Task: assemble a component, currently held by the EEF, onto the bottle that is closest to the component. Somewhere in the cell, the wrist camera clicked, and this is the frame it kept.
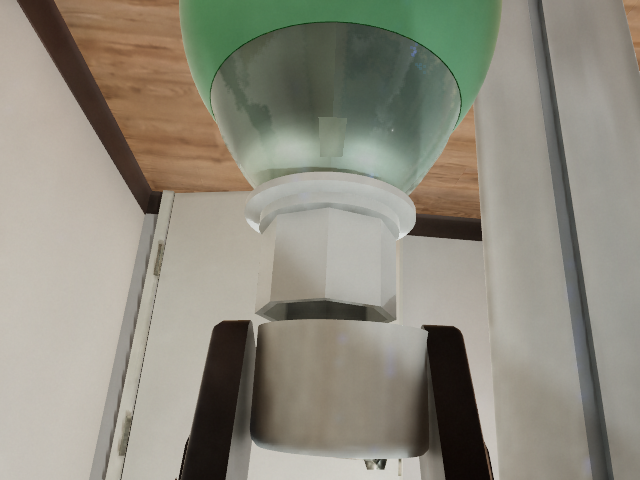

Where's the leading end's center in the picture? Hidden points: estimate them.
[343, 332]
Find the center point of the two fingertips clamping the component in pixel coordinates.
[340, 354]
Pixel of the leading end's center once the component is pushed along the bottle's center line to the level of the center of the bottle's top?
[343, 320]
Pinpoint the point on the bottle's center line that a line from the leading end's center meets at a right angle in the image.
[324, 328]
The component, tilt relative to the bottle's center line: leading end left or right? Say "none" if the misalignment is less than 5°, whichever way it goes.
none
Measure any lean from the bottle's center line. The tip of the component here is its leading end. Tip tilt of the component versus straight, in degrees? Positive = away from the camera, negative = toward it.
-5°
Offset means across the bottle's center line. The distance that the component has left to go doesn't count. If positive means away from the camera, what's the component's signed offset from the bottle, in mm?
+2 mm
